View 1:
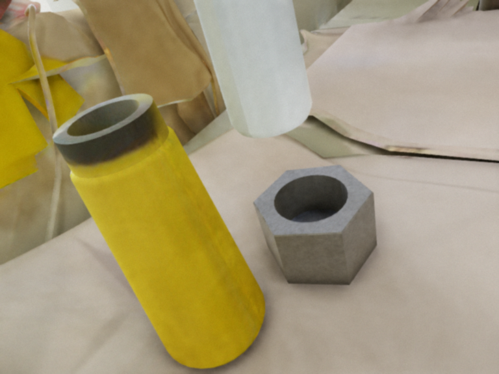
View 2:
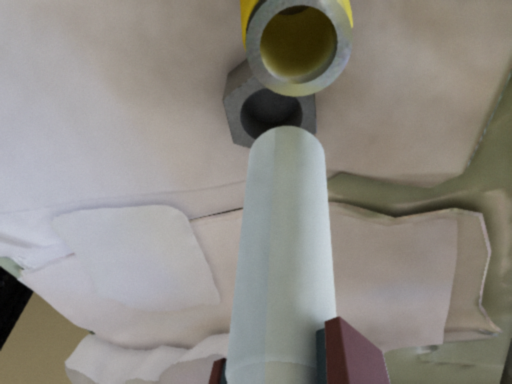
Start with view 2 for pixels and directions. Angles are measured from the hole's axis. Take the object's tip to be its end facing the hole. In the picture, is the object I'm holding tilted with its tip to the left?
No
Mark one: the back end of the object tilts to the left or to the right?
left
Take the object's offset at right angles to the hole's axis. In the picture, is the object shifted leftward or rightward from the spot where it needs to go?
It's shifted rightward.
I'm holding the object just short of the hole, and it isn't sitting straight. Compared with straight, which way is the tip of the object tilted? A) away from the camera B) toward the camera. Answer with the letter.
A
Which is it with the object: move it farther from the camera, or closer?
Move it farther from the camera, 5.5 mm.
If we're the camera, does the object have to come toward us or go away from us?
away from us
